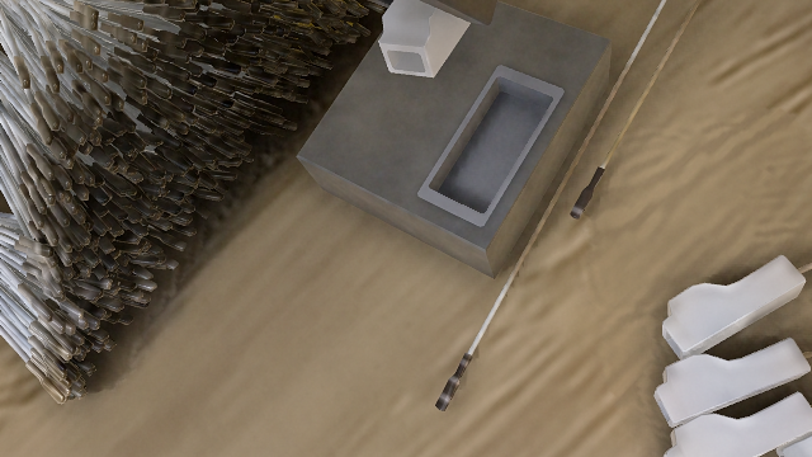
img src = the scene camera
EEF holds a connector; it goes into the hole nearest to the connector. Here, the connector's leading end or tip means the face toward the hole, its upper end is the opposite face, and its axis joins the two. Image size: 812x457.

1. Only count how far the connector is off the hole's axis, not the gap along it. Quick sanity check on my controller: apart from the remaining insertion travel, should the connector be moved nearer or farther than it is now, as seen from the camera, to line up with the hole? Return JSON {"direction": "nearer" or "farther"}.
{"direction": "nearer"}
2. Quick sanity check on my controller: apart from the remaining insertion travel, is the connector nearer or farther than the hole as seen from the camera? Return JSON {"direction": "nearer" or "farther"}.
{"direction": "farther"}
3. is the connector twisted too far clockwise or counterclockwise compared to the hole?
counterclockwise
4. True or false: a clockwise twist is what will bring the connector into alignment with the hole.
True
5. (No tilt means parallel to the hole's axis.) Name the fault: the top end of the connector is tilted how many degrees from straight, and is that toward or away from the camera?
17.8 degrees away from the camera
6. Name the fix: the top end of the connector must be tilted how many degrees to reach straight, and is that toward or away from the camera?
17.8 degrees toward the camera
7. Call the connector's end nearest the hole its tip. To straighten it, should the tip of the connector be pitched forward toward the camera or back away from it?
The tip should be pitched back away from the camera.
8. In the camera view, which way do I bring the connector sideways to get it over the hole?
To the right
